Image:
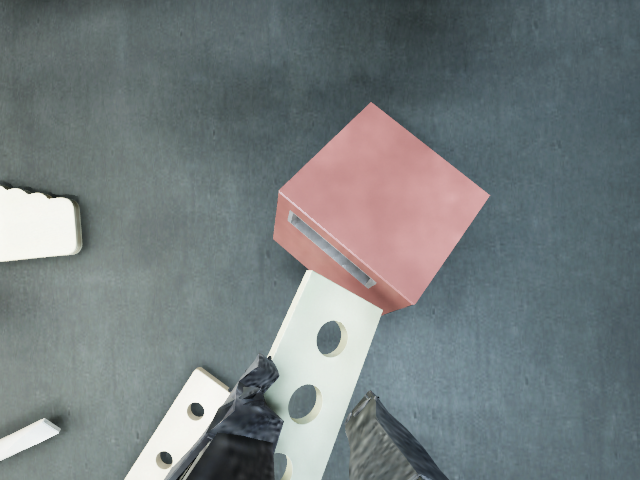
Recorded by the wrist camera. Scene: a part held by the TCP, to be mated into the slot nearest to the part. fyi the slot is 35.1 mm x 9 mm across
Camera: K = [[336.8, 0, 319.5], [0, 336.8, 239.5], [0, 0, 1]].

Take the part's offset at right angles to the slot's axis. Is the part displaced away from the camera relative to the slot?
No

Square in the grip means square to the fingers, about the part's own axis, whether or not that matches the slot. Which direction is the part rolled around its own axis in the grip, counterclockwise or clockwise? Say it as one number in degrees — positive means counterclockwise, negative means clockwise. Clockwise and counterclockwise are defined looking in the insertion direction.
-3

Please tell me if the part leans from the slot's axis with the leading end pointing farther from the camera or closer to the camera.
Closer

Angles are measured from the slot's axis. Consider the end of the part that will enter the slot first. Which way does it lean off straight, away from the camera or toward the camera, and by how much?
Toward the camera, 6°

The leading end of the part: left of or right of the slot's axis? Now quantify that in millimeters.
Right, 13 mm

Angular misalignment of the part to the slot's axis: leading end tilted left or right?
Left

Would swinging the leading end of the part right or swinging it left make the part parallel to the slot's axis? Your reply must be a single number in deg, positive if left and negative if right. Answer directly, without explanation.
-16

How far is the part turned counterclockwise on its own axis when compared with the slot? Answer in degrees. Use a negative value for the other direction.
-23

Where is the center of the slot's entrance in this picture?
(329, 250)

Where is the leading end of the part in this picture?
(346, 290)

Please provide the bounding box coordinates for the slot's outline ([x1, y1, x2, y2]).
[290, 212, 373, 285]

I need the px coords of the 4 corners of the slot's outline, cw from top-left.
(293, 212), (373, 280), (365, 285), (290, 222)

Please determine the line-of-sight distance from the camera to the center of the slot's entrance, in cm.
11.7 cm

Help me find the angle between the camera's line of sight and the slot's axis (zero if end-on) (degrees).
69 degrees

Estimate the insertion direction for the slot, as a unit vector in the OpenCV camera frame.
[0.63, -0.69, 0.36]

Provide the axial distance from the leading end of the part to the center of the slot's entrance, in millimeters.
8 mm

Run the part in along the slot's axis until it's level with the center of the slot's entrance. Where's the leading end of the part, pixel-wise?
(361, 271)
